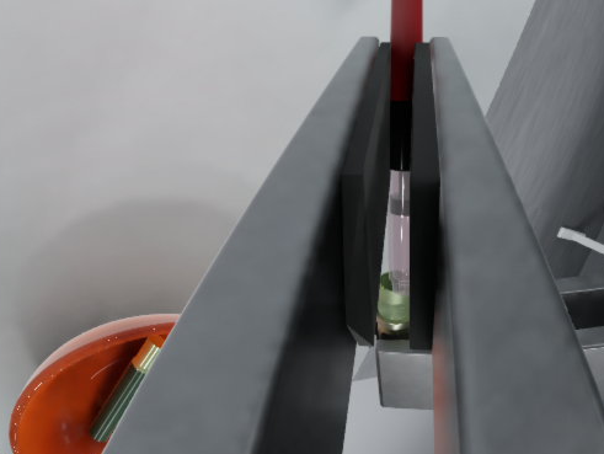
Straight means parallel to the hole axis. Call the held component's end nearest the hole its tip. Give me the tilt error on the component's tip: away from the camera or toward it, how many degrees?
Toward the camera, 16°
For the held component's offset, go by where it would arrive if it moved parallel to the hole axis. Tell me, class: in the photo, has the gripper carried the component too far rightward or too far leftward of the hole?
It has carried it too far rightward.
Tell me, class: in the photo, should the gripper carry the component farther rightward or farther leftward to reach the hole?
It should carry it farther leftward.
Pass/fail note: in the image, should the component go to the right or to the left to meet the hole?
To the left
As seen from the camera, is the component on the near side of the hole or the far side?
near
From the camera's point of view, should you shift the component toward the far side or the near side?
The far side
